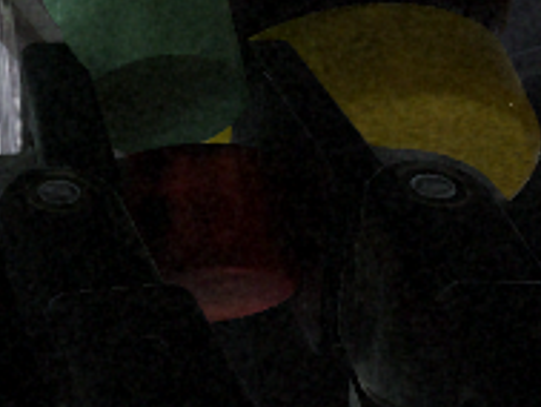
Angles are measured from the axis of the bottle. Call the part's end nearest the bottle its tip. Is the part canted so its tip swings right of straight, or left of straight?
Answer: Right
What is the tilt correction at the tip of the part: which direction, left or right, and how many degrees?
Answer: Left, 2°
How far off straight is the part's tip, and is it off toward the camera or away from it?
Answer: 9°, toward the camera
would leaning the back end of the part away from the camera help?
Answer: no
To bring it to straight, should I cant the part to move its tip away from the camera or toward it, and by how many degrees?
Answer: Tip away from the camera, 9°
